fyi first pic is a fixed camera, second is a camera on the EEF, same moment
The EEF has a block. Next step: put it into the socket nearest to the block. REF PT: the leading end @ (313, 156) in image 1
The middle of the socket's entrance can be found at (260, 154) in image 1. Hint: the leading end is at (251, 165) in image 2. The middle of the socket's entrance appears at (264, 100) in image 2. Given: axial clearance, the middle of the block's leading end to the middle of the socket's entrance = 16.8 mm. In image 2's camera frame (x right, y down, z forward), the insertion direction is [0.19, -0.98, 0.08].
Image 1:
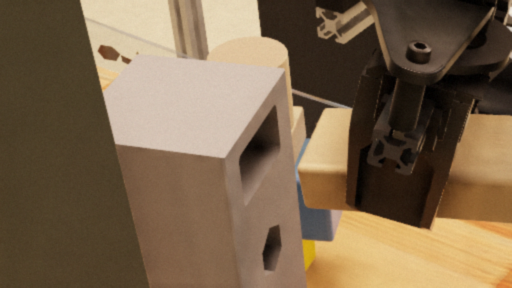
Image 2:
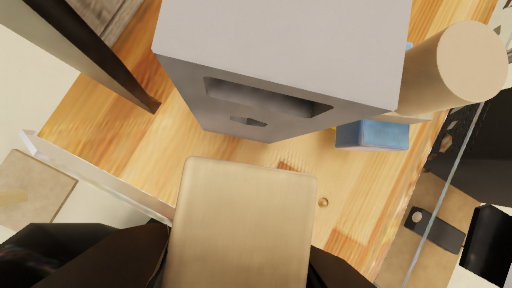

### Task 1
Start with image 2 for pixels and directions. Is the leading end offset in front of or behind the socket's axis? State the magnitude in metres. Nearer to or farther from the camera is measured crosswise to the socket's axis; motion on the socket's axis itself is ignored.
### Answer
In front, 0.0020 m
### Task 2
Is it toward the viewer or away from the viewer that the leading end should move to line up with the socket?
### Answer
Away
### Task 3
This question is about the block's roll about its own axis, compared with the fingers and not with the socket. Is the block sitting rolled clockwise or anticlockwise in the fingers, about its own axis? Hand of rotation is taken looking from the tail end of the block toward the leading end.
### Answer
Anticlockwise
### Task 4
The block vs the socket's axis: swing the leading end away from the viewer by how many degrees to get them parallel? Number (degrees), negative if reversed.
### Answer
-3
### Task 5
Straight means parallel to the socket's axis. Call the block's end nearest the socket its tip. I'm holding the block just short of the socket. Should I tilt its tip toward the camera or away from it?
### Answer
Toward the camera.
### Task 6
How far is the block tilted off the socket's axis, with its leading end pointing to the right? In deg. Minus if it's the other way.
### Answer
-2
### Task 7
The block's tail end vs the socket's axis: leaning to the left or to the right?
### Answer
Right
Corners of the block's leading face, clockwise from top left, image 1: (323, 105), (331, 146), (303, 210), (294, 167)
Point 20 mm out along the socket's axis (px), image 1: (325, 162)
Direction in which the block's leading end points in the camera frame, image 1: [-0.93, -0.06, 0.36]
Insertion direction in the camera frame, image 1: [-0.93, -0.12, 0.35]
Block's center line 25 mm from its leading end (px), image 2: (234, 274)
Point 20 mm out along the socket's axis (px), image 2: (250, 178)
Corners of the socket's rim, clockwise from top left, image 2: (202, 74), (337, 106), (308, 119), (206, 96)
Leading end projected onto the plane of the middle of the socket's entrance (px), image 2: (264, 98)
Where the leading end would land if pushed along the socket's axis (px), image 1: (259, 149)
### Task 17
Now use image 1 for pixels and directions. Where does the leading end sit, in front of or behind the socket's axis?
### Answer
In front
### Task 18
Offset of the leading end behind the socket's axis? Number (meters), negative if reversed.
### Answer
-0.0015
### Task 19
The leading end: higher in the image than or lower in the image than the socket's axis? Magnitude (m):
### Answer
Higher, 0.0013 m
